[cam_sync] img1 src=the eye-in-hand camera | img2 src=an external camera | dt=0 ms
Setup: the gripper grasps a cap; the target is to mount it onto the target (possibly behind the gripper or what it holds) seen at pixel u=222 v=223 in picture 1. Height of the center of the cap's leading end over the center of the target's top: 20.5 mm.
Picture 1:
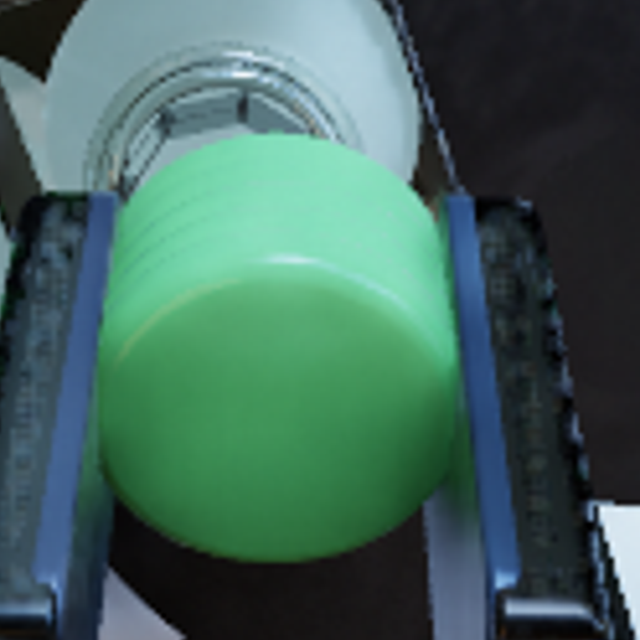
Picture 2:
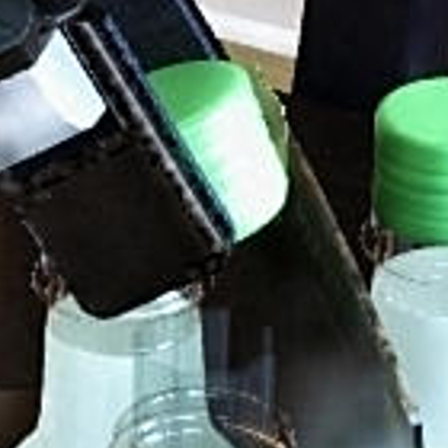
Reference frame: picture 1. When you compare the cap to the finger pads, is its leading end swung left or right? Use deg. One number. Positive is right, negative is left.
0

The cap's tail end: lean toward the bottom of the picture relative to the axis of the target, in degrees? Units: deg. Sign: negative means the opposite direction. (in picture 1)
20

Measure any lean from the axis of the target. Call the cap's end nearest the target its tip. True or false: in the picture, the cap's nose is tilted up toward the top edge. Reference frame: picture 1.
True

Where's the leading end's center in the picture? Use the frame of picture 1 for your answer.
(275, 277)

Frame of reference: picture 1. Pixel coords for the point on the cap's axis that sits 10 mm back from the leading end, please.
(274, 356)

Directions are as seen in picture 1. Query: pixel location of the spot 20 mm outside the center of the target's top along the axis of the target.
(217, 273)

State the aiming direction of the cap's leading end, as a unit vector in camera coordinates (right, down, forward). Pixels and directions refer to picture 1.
[-0.02, -0.48, 0.88]

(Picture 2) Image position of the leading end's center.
(197, 220)

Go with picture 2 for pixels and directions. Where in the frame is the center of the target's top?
(203, 341)

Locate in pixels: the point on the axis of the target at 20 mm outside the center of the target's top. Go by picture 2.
(204, 209)

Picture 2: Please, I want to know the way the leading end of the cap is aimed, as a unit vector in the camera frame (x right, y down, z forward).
[0.36, 0.83, 0.42]

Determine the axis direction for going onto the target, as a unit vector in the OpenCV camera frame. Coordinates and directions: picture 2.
[0.03, 0.85, 0.53]

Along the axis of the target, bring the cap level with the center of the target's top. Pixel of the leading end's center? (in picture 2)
(196, 356)

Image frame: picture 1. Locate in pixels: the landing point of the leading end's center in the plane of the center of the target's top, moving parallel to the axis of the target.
(272, 225)
